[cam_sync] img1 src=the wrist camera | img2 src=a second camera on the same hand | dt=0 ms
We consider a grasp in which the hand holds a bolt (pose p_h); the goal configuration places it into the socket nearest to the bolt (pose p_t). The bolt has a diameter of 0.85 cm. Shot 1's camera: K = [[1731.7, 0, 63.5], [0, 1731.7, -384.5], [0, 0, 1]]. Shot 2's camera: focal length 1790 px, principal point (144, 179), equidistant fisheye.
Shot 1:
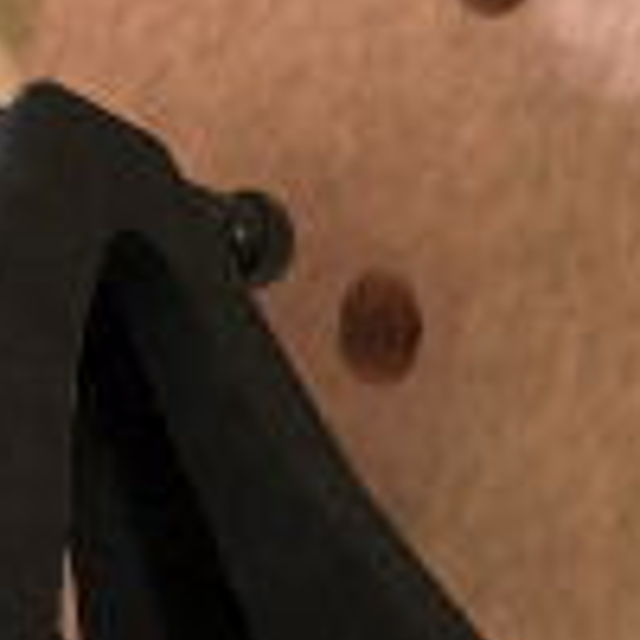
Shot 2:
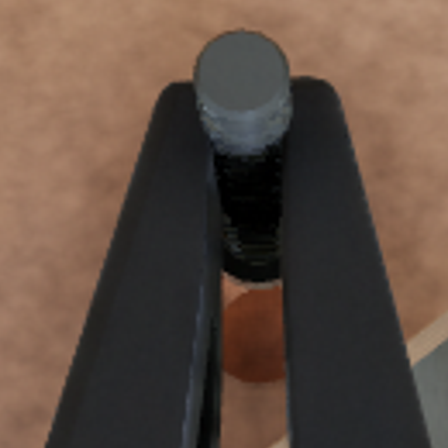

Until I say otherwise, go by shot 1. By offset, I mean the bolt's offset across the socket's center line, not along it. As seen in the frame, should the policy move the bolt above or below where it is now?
Below
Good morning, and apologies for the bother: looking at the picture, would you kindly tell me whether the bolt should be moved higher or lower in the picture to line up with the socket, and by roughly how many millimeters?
Lower, by 4.8 mm
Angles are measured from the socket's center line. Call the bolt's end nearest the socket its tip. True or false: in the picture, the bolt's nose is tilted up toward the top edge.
False
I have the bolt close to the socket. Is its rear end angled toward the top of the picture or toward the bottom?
Top
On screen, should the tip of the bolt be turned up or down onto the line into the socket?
up
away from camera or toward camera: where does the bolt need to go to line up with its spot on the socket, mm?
toward camera, 2.7 mm
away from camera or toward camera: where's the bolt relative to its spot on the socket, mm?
away from camera, 2.7 mm
